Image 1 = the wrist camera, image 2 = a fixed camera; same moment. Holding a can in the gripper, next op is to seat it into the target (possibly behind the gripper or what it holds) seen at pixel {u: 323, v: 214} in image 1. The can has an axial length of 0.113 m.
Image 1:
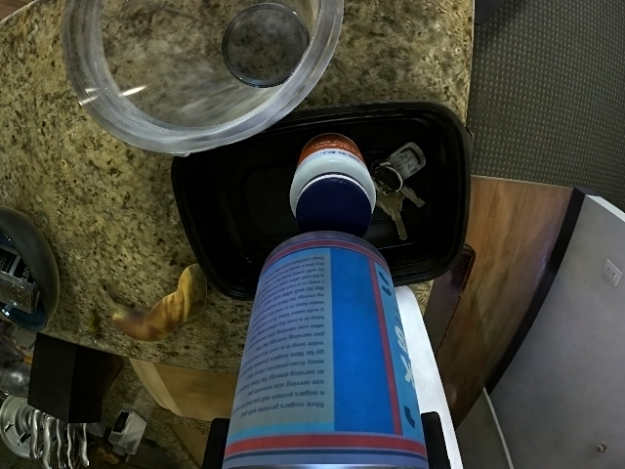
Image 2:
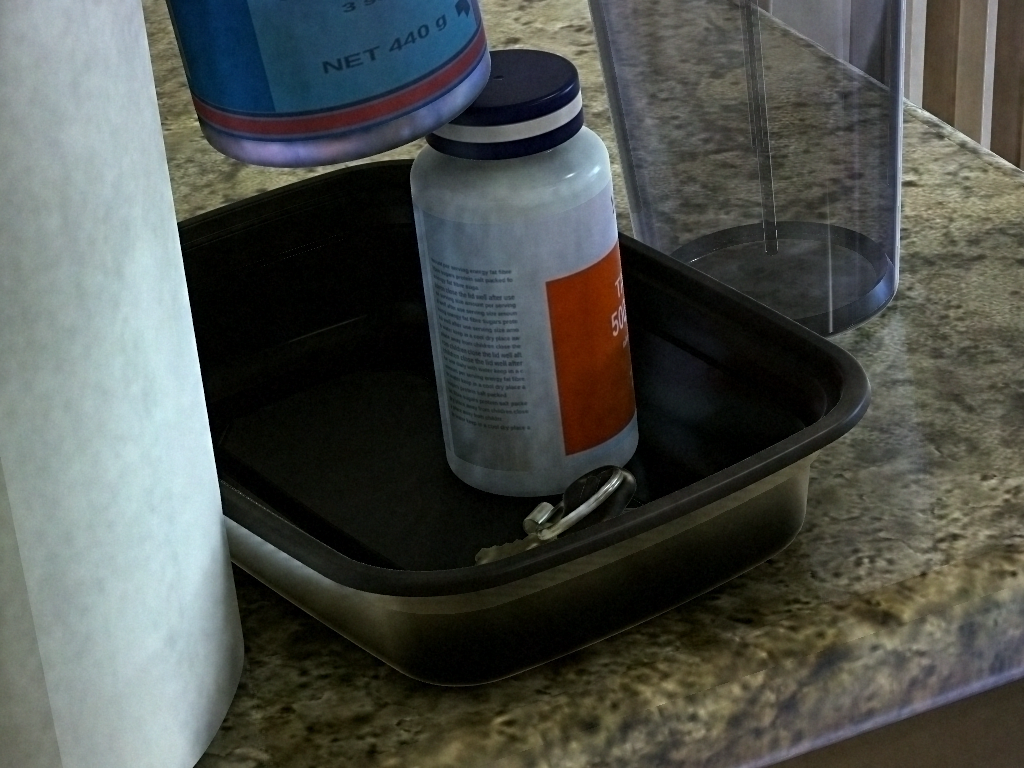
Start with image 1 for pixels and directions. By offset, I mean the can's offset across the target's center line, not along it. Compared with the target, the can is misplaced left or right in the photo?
Right
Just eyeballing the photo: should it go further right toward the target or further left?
It should go further left.
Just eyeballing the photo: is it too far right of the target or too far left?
It's too far right.
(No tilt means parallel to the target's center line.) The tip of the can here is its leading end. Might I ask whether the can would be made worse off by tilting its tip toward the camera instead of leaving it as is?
Yes
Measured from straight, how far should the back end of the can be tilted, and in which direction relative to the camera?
6°, toward the camera
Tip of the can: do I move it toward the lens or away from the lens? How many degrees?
Away from the lens, 6°
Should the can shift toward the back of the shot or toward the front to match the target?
Toward the front
